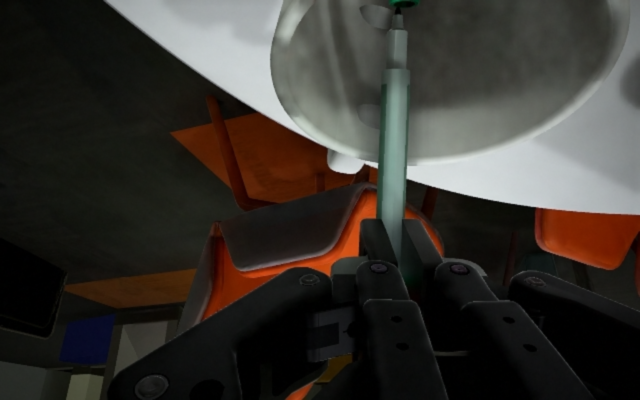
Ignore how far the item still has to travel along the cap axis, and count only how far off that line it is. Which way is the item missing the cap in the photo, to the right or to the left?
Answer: It's missing it to the left.

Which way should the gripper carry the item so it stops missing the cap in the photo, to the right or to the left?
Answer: It should carry it to the right.
